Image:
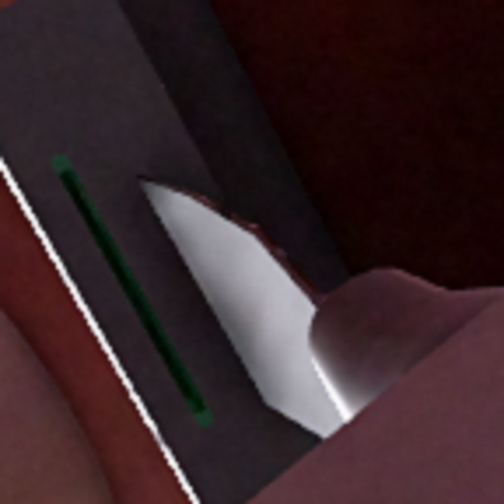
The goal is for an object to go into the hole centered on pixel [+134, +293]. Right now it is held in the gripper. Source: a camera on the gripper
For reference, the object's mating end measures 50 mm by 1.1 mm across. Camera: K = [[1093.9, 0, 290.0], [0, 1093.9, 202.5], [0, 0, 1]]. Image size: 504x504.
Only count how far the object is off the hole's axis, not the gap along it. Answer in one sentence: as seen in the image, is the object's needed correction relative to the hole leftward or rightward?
Its needed correction is leftward.
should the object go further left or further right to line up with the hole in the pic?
further left
